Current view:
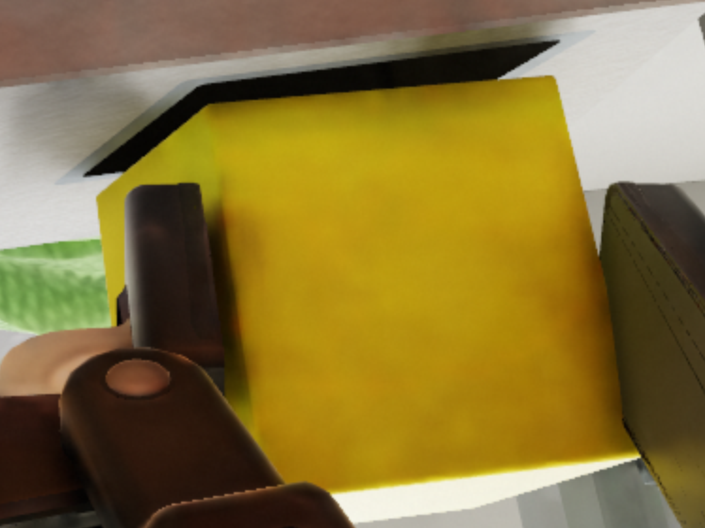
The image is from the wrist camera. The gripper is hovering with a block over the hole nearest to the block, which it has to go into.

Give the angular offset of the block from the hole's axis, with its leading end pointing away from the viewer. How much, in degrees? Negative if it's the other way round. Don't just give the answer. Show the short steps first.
If it were straight, the block would be seen about 75° from end-on
It's seen about 71° from end-on
Its back end leans 75 - 71 = 4° toward the viewer, so its leading end points away from the viewer
So: +4
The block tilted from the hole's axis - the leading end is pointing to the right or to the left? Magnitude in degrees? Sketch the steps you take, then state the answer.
Leading end at [314, 137]
30 mm back along its center line: [364, 400]
If it were straight, that would be at [372, 401]
The difference has a component of 7.6 px to the left
At about 9.43 px/mm, that's 7.6 / 9.43 = 0.8 mm
Its back end leans asin(0.8 / 30) = 2° that way, so its leading end points to the right
So: right, 2°
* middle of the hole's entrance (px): [310, 112]
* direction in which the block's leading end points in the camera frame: [-0.13, -0.92, 0.38]
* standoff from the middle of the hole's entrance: 2.6 mm
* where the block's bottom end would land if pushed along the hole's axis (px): [310, 115]
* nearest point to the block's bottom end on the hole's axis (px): [315, 133]
